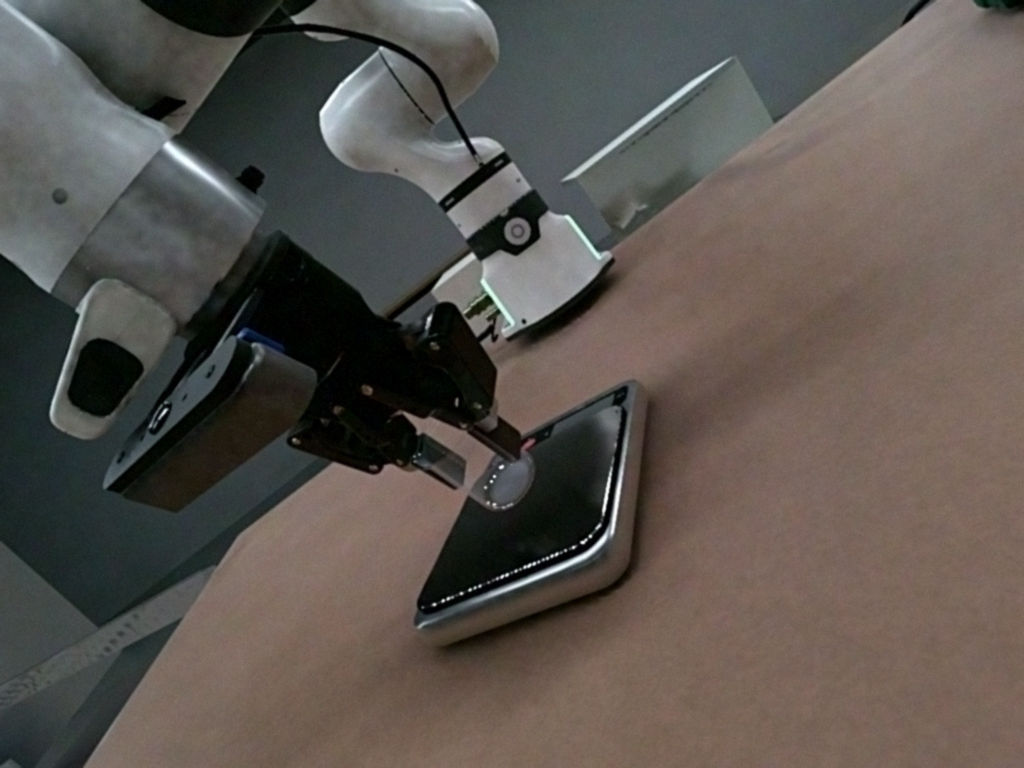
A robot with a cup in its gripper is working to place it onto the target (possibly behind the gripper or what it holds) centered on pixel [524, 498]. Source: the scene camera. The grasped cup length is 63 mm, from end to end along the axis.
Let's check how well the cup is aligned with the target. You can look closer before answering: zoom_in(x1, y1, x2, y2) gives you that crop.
zoom_in(340, 310, 710, 680)
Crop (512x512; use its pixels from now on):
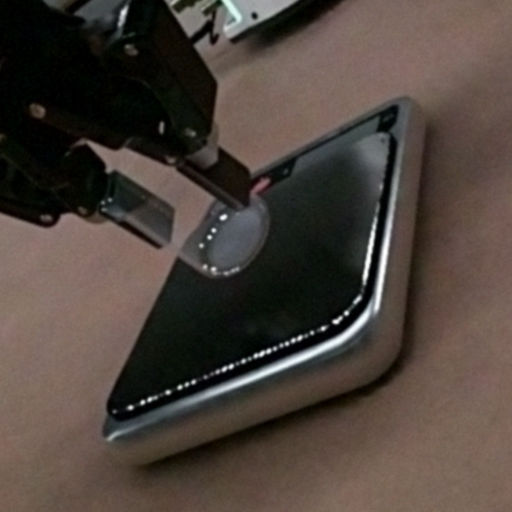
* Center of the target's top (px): (255, 260)
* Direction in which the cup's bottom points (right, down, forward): [0.66, 0.57, 0.49]
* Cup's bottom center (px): (237, 239)
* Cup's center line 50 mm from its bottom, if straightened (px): (171, 158)
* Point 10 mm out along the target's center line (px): (243, 245)

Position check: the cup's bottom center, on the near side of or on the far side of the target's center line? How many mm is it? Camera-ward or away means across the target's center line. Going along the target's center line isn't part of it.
Far side, 1 mm
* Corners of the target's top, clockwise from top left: (190, 226), (396, 120), (361, 315), (92, 424)
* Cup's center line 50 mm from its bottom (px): (161, 183)
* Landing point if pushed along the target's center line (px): (254, 260)

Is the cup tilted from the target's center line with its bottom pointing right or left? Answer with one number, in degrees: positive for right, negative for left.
11

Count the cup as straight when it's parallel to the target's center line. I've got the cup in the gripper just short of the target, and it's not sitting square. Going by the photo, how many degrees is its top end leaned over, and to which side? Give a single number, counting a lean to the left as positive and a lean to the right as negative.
11°

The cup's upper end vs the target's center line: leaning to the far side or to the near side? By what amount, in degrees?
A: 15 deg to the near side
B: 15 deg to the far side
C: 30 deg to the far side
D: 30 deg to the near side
A
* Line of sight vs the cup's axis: 55 deg
